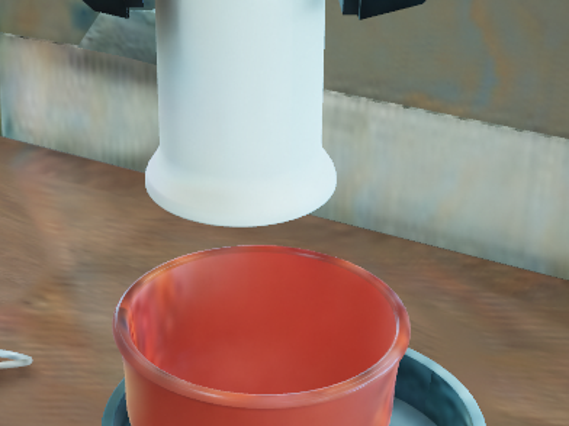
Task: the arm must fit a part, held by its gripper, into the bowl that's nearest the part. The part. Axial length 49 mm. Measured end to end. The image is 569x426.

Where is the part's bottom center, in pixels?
(240, 182)
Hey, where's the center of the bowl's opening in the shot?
(261, 316)
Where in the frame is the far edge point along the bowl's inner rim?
(262, 249)
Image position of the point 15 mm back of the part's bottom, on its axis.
(240, 93)
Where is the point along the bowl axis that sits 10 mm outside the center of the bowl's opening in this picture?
(262, 262)
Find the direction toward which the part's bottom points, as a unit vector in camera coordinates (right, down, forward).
[0.00, 0.85, 0.53]
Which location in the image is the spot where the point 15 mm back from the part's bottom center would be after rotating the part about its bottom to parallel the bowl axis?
(242, 93)
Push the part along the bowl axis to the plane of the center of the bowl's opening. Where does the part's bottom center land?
(238, 301)
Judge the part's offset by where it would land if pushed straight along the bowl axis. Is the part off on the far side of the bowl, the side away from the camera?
Yes
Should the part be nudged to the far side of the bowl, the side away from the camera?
No
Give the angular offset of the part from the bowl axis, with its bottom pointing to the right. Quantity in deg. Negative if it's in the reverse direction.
1
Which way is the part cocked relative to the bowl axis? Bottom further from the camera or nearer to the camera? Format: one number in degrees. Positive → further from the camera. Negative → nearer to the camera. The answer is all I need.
-1
